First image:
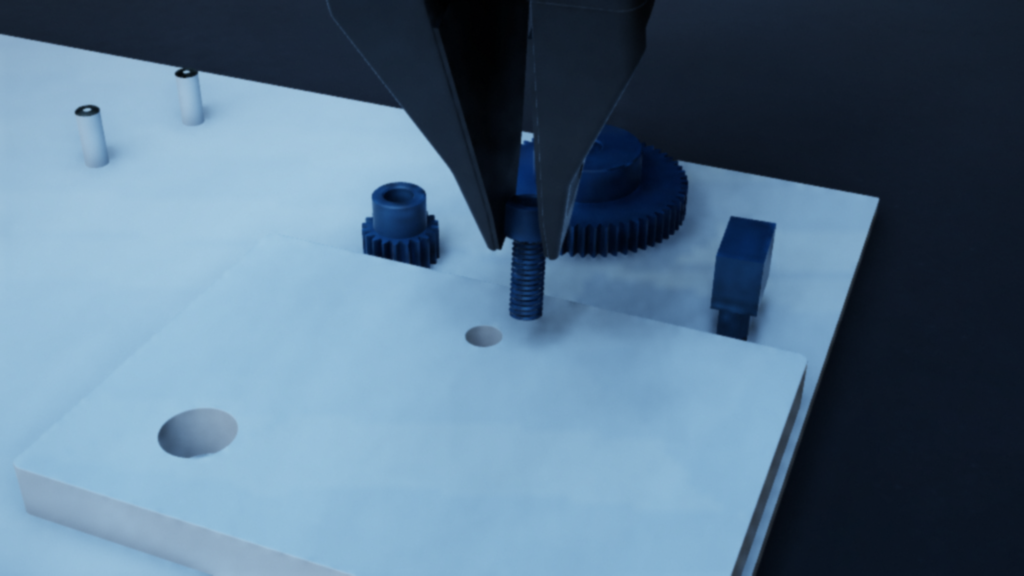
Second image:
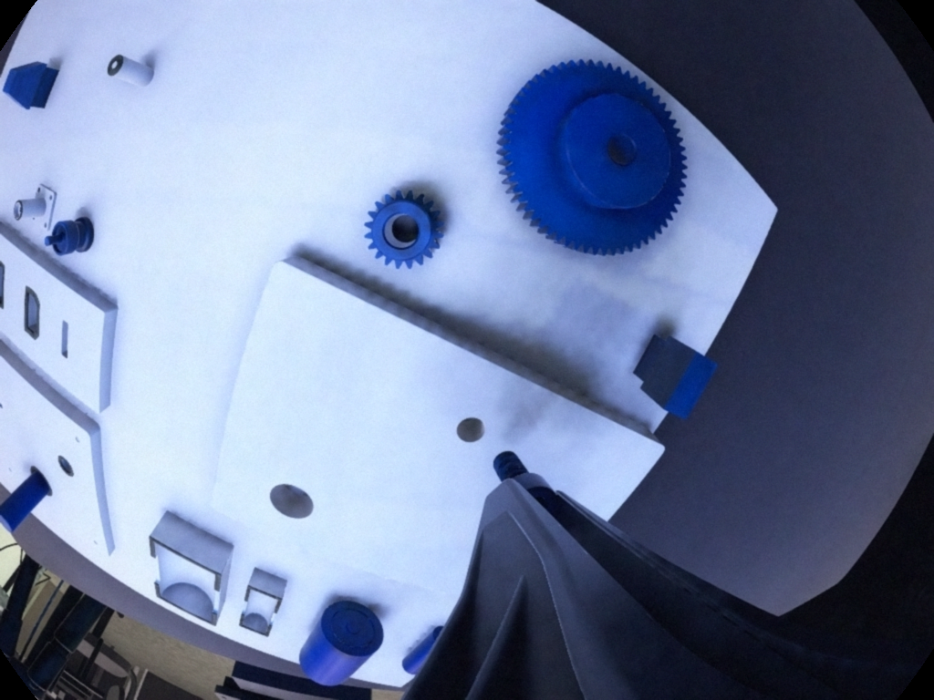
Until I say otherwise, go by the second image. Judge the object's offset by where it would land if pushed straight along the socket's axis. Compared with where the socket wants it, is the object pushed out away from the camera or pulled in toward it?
Pushed out
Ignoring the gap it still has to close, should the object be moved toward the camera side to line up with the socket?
Yes
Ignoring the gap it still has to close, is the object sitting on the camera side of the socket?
No
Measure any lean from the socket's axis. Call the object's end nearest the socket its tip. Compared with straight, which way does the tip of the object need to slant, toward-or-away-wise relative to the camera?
Toward the camera
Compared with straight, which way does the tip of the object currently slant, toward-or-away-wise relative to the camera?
Away from the camera
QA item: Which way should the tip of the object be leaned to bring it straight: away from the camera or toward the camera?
The tip should be leaned 10° toward the camera.
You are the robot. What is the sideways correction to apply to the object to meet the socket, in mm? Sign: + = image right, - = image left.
-8 mm
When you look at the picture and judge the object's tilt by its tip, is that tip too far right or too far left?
The tip is too far left.
